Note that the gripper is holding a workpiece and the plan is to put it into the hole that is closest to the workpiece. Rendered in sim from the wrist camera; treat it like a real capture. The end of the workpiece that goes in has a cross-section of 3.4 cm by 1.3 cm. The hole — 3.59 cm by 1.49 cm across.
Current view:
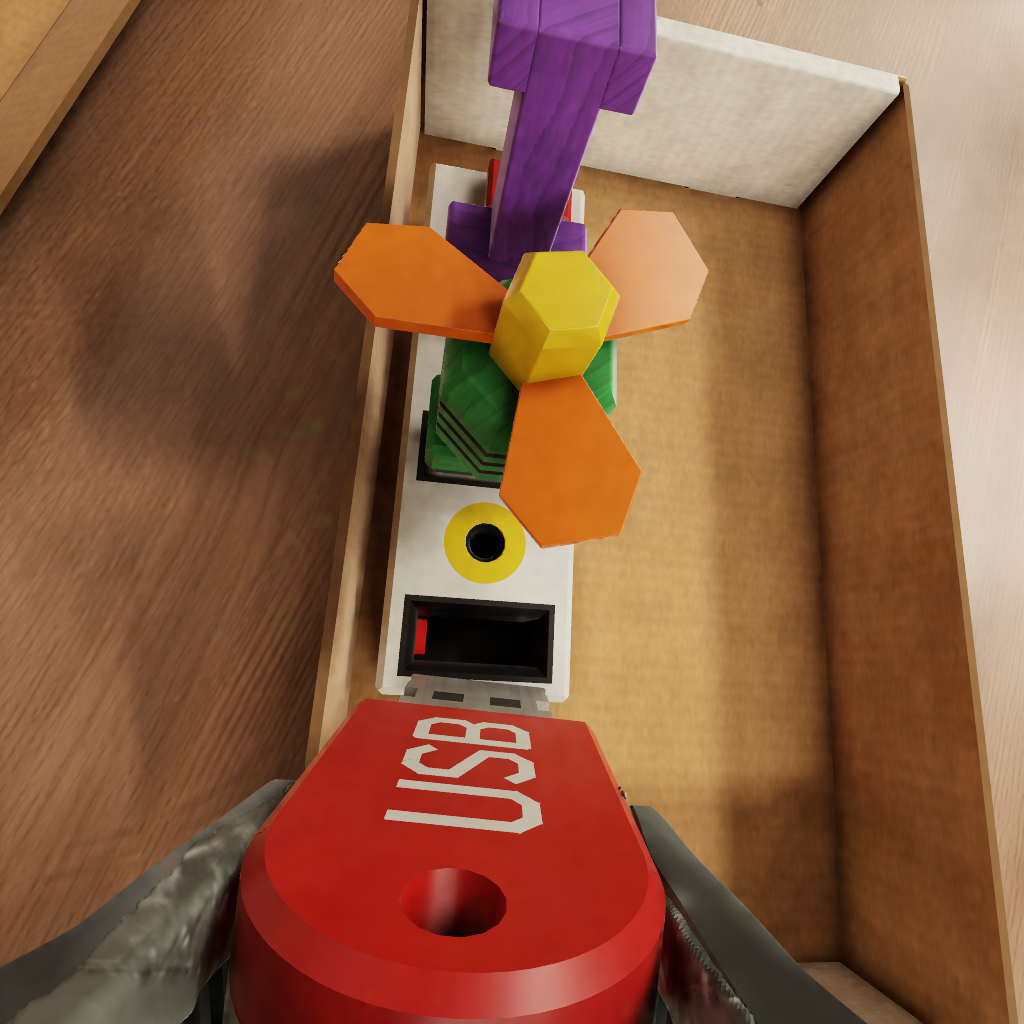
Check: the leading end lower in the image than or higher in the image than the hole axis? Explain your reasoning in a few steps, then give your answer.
Leading end at (476, 704), hole at (478, 639)
Gap along the axis ≈ 9.6 mm
Pushed straight in, it lands at (472, 701)
Its miss has a component of 61.8 px toward the bottom of the picture
Scale that way ≈ 3.75 px/mm
Offset = 61.8 / 3.75 = 16.5 mm
Final answer: lower
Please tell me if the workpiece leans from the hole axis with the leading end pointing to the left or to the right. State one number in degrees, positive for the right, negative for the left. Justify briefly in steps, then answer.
Leading end at (476, 704)
50 mm back along its center line: (466, 791)
If it were straight, that would be at (509, 728)
The difference has a component of 41.2 px to the left
At about 5.68 px/mm, that's 41.2 / 5.68 = 7.3 mm
Its tail end leans asin(7.3 / 50) = 8° that way, so its leading end points to the right
Final answer: 8
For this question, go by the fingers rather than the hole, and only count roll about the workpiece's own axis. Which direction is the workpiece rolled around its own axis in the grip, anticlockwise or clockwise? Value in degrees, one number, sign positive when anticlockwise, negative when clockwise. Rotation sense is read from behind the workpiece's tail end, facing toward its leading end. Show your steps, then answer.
Across its leading end, its midline runs from (411, 697) to (541, 710)
Square in the fingers, that would run from (411, 699) to (541, 709)
So it's rolled about 2° clockwise
Final answer: -2
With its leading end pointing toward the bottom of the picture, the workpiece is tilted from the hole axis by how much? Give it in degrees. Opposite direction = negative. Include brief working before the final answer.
Leading end at (476, 704)
50 mm back along its center line: (466, 791)
If it were straight, that would be at (509, 728)
The difference has a component of 63.8 px toward the bottom of the picture
At about 6.12 px/mm, that's 63.8 / 6.12 = 10.4 mm
Its tail end leans asin(10.4 / 50) = 12° that way, so its leading end points toward the top of the picture
Final answer: -12
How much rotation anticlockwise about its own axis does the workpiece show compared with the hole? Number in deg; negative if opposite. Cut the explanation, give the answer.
-2
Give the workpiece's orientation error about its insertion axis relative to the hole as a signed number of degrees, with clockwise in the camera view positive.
2°
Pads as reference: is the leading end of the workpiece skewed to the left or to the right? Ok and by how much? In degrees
0 degrees
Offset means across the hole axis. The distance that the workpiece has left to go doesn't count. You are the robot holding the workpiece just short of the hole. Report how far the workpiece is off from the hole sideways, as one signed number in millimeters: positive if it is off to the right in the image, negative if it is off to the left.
-1.6 mm
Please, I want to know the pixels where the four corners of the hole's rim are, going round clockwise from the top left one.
(411, 601), (548, 611), (545, 676), (404, 668)
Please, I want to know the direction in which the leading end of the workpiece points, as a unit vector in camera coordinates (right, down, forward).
[-0.03, 0.02, 1.00]
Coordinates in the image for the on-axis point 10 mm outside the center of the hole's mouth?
(483, 638)
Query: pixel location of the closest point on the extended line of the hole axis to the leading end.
(483, 638)
